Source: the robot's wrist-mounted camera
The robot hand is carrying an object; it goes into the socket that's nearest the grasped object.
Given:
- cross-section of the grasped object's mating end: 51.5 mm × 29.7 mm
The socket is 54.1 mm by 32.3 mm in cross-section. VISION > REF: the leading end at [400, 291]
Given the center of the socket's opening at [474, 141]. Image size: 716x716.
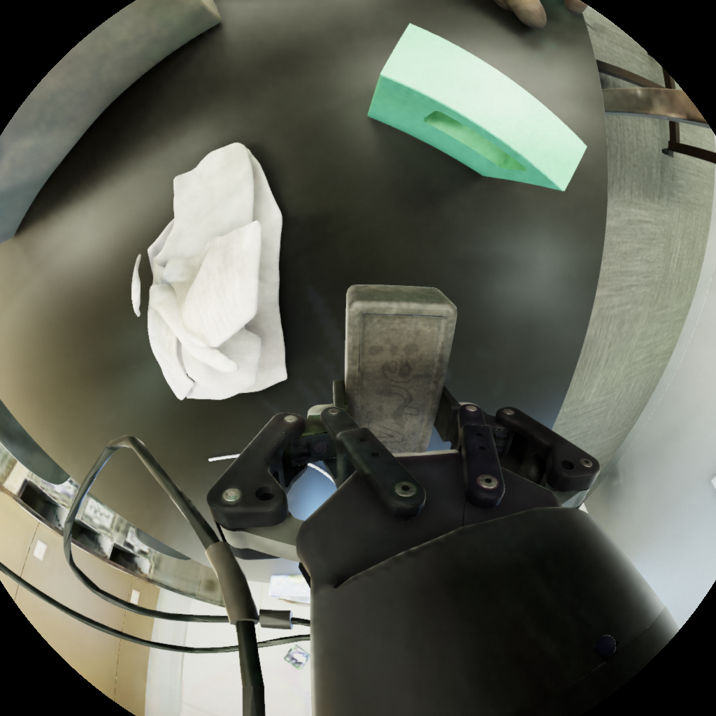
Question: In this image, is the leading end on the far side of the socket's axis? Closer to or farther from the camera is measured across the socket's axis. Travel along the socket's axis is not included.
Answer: No

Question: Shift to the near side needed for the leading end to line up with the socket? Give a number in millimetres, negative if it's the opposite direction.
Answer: -24.3

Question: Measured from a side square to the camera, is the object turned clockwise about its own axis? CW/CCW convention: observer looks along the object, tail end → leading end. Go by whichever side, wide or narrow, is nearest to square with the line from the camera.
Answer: Yes

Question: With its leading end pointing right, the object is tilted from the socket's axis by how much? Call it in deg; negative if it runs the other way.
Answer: -22.4

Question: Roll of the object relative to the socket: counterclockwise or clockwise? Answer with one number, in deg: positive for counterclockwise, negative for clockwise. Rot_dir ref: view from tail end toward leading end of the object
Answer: -0.4

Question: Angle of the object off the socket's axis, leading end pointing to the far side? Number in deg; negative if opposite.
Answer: 1.8

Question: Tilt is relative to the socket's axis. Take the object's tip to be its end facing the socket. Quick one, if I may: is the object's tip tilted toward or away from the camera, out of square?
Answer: Away
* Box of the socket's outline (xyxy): [420, 109, 530, 171]
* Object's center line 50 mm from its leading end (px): [391, 379]
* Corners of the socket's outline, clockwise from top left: [420, 120], [436, 109], [530, 171], [501, 168]
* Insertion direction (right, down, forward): [0.39, -0.74, -0.55]
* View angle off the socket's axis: 74.6°
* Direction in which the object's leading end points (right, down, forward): [0.03, -0.88, -0.48]
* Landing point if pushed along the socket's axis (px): [485, 132]
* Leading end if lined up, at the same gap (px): [402, 277]
